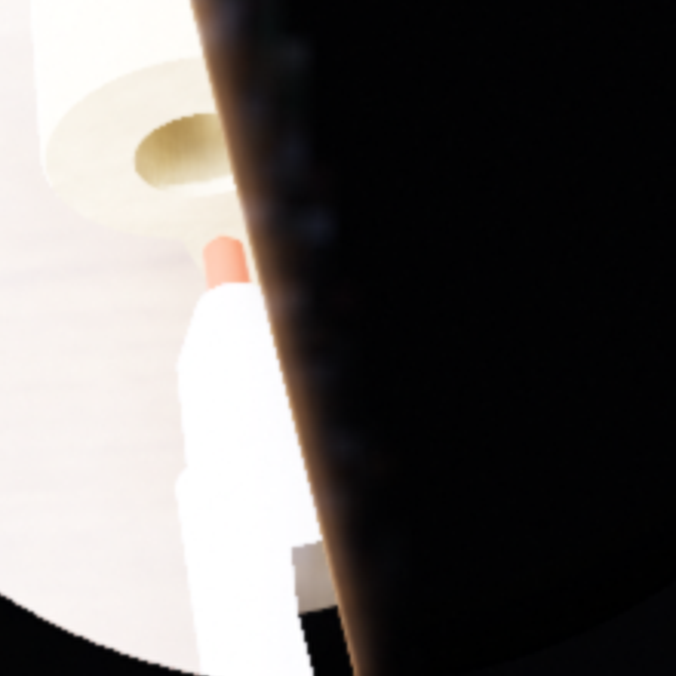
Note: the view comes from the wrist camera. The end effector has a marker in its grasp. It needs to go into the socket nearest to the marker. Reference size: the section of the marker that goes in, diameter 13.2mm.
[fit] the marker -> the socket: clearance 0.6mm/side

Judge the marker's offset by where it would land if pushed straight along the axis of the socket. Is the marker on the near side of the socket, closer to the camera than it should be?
No
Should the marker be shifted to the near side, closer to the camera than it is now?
Yes
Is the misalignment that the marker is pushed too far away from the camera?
Yes
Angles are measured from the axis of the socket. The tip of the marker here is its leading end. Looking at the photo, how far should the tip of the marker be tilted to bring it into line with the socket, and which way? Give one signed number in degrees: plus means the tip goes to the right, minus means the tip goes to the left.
2°
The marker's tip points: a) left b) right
a
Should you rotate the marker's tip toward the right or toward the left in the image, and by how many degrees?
Toward the right, 2°
